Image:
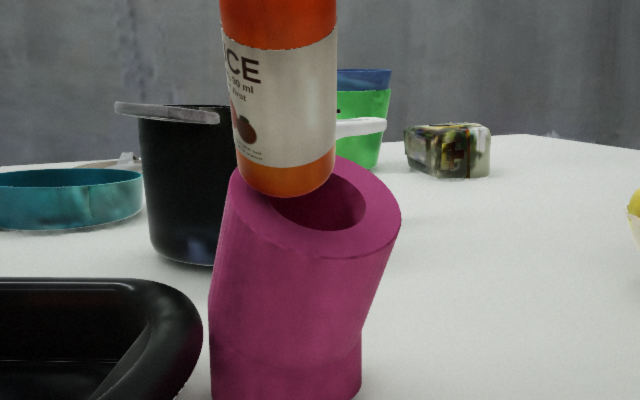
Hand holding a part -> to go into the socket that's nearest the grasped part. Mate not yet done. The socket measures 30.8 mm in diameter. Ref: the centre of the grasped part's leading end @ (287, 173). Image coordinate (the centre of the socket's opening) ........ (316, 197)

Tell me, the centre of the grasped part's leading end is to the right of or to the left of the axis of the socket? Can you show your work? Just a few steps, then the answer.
Leading end at (287, 173), socket at (316, 197)
Gap along the axis ≈ 3.8 mm
Pushed straight in, it lands at (284, 183)
Its miss has a component of 34.7 px to the left
Scale that way ≈ 3.3 px/mm
Offset = 34.7 / 3.3 = 10.5 mm
So: left
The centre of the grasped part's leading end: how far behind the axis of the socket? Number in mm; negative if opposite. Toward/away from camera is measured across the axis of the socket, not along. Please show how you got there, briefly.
Leading end at (287, 173), socket at (316, 197)
Gap along the axis ≈ 3.8 mm
Pushed straight in, it lands at (284, 183)
Its miss has a component of 5.8 px away from the viewer
Scale that way ≈ 1.93 px/mm
Offset = 5.8 / 1.93 = 3.0 mm
So: 3.0
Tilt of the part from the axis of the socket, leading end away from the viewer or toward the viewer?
away
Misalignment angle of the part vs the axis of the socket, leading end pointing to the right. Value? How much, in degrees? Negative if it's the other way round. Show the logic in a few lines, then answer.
Leading end at (287, 173)
50 mm back along its center line: (279, 24)
If it were straight, that would be at (324, 19)
The difference has a component of 41.2 px to the left
At about 3.9 px/mm, that's 41.2 / 3.9 = 10.6 mm
Its back end leans asin(10.6 / 50) = 12° that way, so its leading end points to the right
So: 12
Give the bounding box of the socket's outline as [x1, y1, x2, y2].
[266, 167, 366, 231]
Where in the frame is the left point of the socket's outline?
(267, 184)
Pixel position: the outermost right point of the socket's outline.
(366, 210)
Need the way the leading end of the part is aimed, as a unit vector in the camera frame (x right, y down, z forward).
[0.01, 0.73, 0.69]
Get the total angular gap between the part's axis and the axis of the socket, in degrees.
15°
